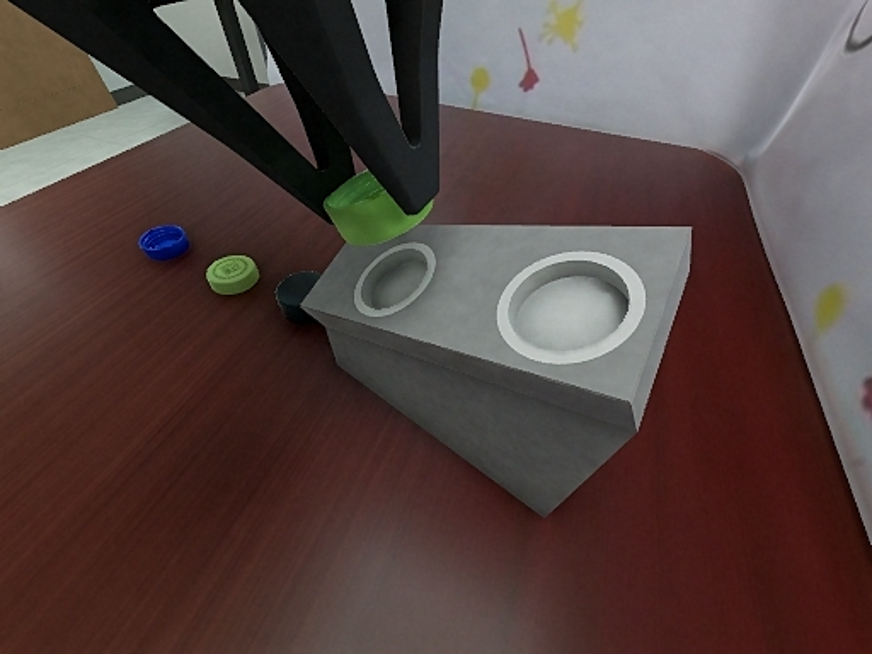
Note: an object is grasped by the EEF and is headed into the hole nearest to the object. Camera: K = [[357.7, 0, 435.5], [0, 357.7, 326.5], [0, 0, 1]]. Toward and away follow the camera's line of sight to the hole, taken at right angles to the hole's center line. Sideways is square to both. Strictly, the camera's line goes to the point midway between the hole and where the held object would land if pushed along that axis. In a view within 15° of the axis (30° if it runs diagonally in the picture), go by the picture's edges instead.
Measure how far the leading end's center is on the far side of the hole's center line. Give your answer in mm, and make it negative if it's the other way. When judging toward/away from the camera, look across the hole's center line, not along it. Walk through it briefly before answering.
Leading end at (389, 220), hole at (392, 277)
Gap along the axis ≈ 29.5 mm
Pushed straight in, it lands at (434, 280)
Its miss has a component of 28.5 px to the near side
Scale that way ≈ 1.56 px/mm
Offset = 28.5 / 1.56 = 18.3 mm
Answer: -18.3
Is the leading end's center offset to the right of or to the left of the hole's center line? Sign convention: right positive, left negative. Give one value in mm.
11.7
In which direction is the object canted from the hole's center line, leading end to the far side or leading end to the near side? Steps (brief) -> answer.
If it were straight, the object would be seen about 63° from end-on
It's seen about 70° from end-on
Its tail end leans 70 - 63 = 7° to the far side, so its leading end points to the near side
Answer: near side
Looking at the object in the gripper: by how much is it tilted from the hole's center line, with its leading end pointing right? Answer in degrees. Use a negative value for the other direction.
-11
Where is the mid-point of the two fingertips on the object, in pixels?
(383, 211)
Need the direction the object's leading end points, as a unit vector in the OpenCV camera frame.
[0.36, 0.70, 0.61]
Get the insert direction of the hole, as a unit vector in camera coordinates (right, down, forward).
[0.47, 0.54, 0.70]
